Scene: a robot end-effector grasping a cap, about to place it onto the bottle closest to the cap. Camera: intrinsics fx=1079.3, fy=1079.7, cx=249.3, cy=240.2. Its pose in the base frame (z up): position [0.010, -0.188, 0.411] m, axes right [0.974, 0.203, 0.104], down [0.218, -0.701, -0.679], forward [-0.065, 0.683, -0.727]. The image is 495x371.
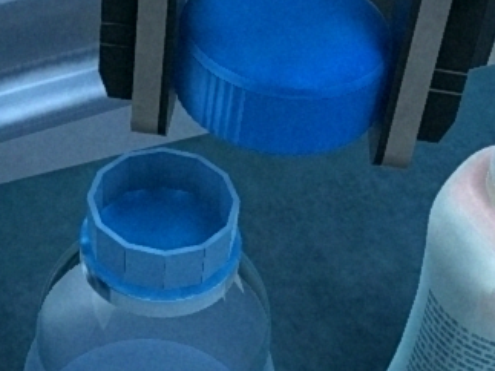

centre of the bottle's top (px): x=164, y=199
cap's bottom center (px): x=277, y=87
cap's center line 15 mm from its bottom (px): x=287, y=22
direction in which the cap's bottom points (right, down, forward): [-0.11, 0.69, 0.71]
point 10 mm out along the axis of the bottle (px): x=166, y=167
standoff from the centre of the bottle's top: 42.2 mm
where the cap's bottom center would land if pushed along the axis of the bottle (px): x=253, y=236
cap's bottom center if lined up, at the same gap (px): x=173, y=48

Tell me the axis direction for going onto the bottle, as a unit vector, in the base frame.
[0.00, 0.00, -1.00]

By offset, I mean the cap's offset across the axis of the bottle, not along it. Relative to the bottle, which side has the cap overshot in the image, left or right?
Right

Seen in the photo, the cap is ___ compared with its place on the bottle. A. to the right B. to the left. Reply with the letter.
A

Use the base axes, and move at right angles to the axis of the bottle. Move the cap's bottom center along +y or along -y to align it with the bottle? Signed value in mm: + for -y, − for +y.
-5.2

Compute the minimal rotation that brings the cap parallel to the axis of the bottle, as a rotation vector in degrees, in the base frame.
[1, 0, 0]

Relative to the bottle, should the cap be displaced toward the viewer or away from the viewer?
Away from the viewer
